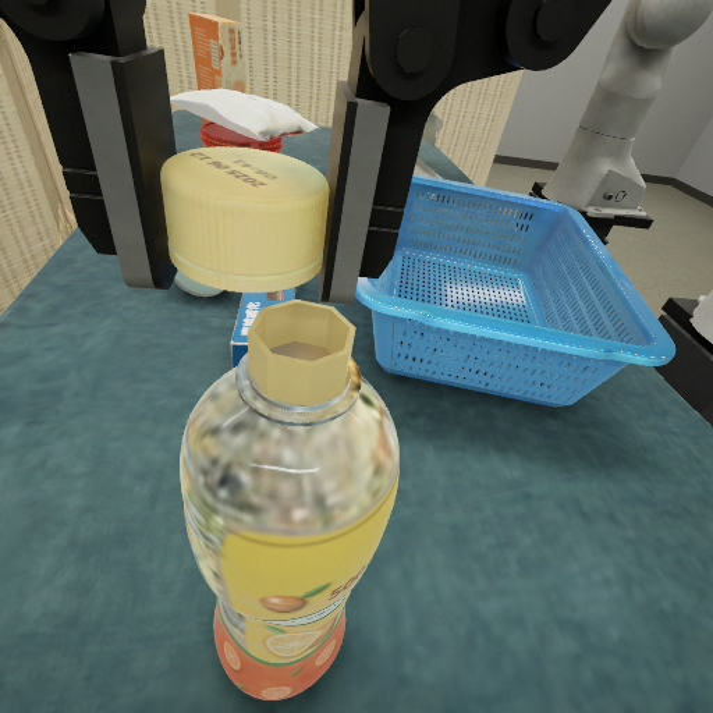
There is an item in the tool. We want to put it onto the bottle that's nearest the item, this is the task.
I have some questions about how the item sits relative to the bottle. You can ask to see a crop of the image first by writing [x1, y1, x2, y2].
[130, 80, 500, 450]
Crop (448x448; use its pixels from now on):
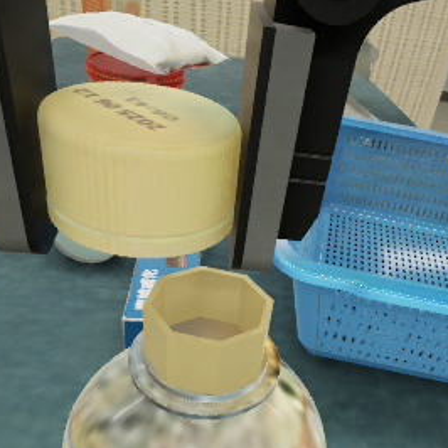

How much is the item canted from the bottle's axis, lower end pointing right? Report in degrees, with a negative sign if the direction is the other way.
-1

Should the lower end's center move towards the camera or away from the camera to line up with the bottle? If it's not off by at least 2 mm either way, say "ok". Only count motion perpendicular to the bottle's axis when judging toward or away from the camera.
Towards

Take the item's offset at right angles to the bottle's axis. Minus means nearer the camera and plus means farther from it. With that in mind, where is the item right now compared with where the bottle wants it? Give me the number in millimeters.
+3 mm

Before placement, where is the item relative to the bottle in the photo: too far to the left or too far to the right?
It's too far to the left.

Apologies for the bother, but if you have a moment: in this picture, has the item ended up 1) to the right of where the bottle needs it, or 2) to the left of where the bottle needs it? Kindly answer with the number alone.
2
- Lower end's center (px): (145, 210)
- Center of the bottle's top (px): (210, 302)
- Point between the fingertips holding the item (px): (145, 203)
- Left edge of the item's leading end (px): (50, 203)
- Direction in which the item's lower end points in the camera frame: [-0.15, 0.75, 0.64]
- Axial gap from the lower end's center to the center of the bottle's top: 17 mm
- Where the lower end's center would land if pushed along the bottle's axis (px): (147, 290)
